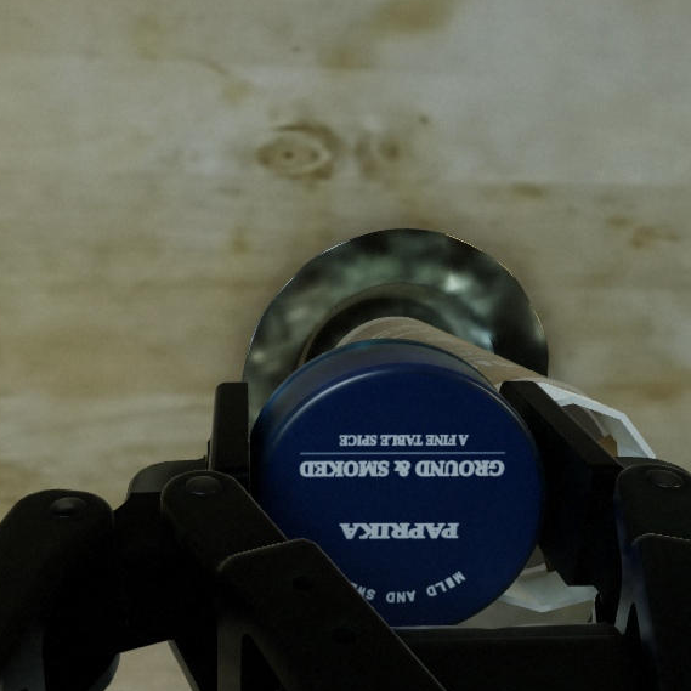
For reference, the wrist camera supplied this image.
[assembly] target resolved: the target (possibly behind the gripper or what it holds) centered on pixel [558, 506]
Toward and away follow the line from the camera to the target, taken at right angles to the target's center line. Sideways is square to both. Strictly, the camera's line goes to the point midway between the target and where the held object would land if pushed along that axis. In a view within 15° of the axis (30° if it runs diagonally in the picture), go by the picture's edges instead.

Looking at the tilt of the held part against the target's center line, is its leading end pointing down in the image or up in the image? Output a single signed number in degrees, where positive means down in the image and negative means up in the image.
-8

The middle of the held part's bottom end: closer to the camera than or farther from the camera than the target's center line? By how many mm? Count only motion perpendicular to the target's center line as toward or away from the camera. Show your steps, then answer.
Leading end at (381, 471), target at (558, 506)
Gap along the axis ≈ 4.8 mm
Pushed straight on, it lands at (373, 463)
Its miss has a component of 170.3 px closer to the camera
Scale that way ≈ 4.54 px/mm
Offset = 170.3 / 4.54 = 37.5 mm
Answer: closer, 37.5 mm

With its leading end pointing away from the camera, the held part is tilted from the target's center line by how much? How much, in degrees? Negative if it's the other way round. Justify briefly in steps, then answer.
Leading end at (381, 471)
10 mm back along its center line: (392, 493)
If it were straight, that would be at (401, 490)
The difference has a component of 3.9 px closer to the camera
At about 5.18 px/mm, that's 3.9 / 5.18 = 0.8 mm
Its tail end leans asin(0.8 / 10) = 5° that way, so its leading end points farther from the camera
Answer: +5

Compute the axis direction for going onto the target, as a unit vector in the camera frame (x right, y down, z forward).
[-0.16, -0.16, 0.97]

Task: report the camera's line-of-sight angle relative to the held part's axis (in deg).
25 deg
